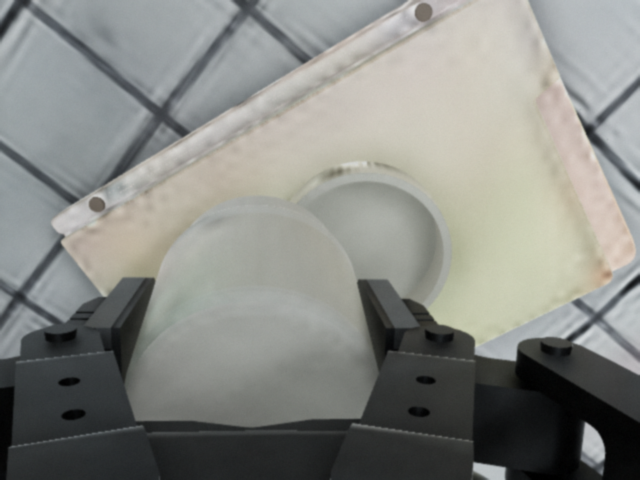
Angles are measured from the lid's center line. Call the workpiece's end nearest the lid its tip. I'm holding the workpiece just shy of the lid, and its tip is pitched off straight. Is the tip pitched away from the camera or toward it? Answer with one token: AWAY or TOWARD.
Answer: TOWARD
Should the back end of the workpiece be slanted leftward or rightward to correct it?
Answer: It should be slanted leftward.
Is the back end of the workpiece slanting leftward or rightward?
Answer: It slants rightward.
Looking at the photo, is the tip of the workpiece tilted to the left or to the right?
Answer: To the left.
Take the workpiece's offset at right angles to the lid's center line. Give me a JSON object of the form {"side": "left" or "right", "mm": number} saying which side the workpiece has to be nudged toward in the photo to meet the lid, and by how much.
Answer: {"side": "right", "mm": 27.5}
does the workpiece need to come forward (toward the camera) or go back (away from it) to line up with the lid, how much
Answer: forward, 1.0 mm
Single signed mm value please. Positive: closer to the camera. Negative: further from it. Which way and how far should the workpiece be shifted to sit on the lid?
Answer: 1.0
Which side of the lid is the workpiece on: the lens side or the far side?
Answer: the far side
